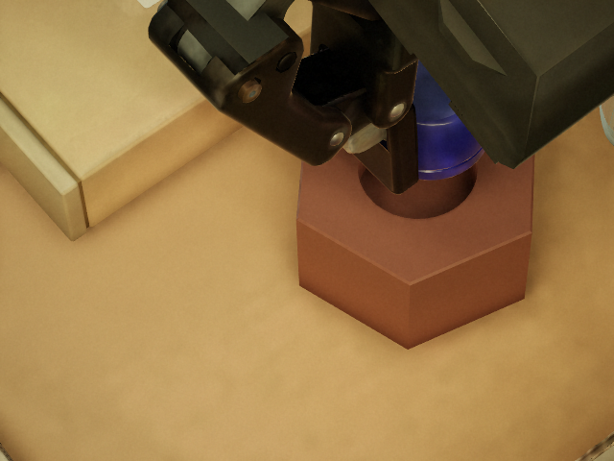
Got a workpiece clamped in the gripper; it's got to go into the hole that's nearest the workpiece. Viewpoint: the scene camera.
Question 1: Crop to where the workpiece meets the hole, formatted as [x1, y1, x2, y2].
[300, 60, 540, 300]
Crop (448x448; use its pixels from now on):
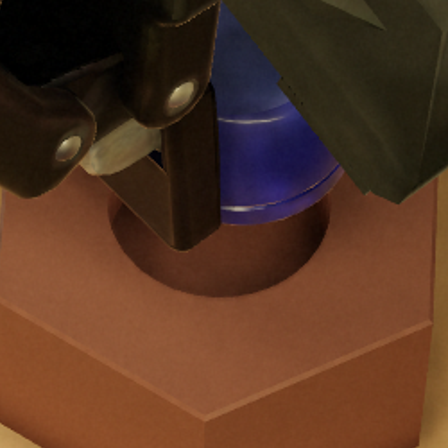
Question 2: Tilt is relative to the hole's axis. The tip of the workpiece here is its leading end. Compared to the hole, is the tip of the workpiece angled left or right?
Right.
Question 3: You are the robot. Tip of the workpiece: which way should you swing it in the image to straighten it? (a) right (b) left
b
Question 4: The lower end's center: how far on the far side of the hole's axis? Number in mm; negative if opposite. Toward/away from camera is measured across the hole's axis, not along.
-4.7
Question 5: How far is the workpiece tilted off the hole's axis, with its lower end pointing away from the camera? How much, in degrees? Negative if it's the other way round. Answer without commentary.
-4.8
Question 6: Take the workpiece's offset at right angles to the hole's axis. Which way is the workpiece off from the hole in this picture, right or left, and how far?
Right, 3.5 mm
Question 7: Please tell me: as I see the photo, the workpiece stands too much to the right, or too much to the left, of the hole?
Too much to the right
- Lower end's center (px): (246, 142)
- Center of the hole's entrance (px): (219, 201)
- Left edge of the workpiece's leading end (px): (138, 143)
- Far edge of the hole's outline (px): (223, 107)
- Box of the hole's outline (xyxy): [107, 108, 331, 297]
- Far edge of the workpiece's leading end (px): (250, 58)
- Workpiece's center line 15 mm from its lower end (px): (241, 74)
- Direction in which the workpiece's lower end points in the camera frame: [0.09, 0.58, 0.81]
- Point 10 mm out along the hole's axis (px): (220, 163)
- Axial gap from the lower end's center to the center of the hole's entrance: 22.7 mm
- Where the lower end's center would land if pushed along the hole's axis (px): (242, 230)
